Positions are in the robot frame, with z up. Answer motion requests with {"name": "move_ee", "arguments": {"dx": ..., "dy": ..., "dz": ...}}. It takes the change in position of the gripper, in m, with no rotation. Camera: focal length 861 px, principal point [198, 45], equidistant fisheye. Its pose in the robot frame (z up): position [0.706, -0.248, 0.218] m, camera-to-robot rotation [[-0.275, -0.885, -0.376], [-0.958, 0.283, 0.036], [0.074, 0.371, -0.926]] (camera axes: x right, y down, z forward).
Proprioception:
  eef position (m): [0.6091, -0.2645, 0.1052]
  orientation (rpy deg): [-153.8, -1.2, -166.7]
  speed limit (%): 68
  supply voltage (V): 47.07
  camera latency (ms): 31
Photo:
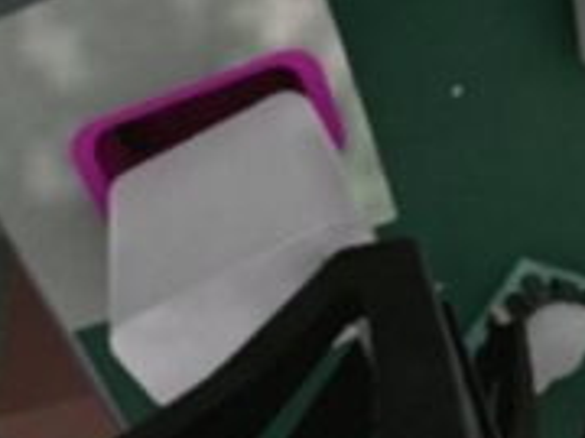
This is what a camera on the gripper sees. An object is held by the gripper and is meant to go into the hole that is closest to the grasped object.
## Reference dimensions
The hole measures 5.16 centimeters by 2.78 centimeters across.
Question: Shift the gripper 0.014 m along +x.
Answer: {"name": "move_ee", "arguments": {"dx": 0.0140, "dy": 0.0000, "dz": 0.0000}}
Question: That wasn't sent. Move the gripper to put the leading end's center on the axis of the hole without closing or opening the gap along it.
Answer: {"name": "move_ee", "arguments": {"dx": 0.0052, "dy": 0.0017, "dz": 0.0000}}
